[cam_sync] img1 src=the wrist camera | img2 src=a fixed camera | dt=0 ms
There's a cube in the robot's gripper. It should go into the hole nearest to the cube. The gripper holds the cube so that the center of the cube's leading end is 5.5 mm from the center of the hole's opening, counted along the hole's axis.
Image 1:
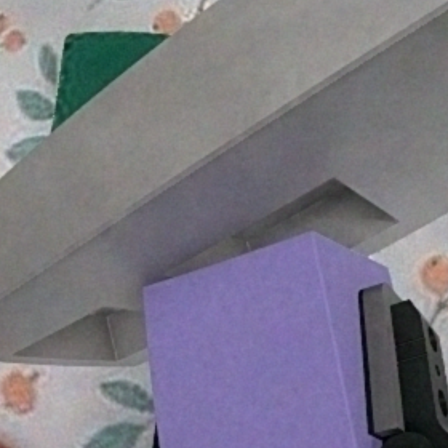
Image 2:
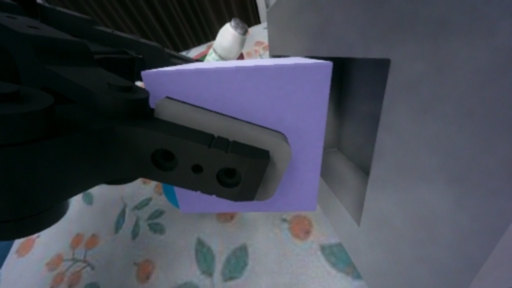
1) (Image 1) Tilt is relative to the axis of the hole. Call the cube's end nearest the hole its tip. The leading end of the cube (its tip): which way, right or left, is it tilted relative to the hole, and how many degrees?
Right, 10°
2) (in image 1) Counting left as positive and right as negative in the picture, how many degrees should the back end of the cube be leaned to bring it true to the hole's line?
-10°
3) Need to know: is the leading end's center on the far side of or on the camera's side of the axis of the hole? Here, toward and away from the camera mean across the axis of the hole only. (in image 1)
far side
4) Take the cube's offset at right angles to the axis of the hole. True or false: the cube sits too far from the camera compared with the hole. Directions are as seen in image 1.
True
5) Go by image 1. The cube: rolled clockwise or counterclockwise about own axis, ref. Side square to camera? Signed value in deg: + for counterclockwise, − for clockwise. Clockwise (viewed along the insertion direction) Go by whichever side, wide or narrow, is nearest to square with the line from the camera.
29
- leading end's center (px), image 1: (273, 278)
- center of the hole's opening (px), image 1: (291, 248)
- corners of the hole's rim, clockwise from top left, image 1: (160, 275), (333, 177), (400, 221), (264, 293)
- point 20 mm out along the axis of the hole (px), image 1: (317, 315)
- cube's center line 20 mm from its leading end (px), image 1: (285, 350)
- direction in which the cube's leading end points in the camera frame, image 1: [-0.17, -0.84, 0.51]
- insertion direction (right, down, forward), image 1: [-0.34, -0.79, 0.51]
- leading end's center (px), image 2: (306, 123)
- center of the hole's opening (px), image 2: (327, 128)
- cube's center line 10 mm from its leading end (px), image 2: (282, 124)
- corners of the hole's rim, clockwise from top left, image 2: (304, 56), (391, 58), (359, 227), (303, 154)
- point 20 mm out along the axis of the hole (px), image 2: (277, 135)
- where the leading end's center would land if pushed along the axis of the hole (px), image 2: (318, 121)
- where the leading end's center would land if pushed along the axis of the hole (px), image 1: (266, 261)
